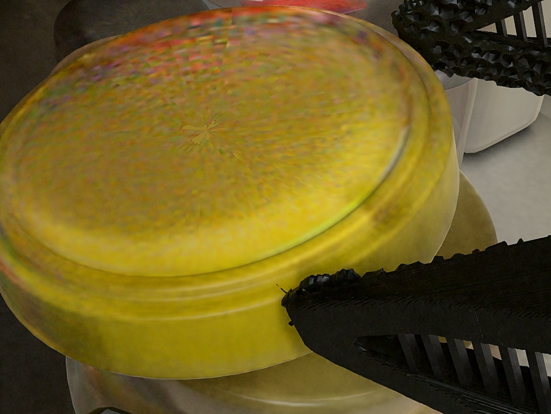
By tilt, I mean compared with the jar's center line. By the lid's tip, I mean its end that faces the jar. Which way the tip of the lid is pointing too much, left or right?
It points too much to the right.

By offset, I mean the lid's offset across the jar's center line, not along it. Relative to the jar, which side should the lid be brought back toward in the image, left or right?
Right

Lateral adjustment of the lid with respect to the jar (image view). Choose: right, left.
Right

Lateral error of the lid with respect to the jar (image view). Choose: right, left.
Left

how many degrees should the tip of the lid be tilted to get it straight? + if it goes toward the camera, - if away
-4°
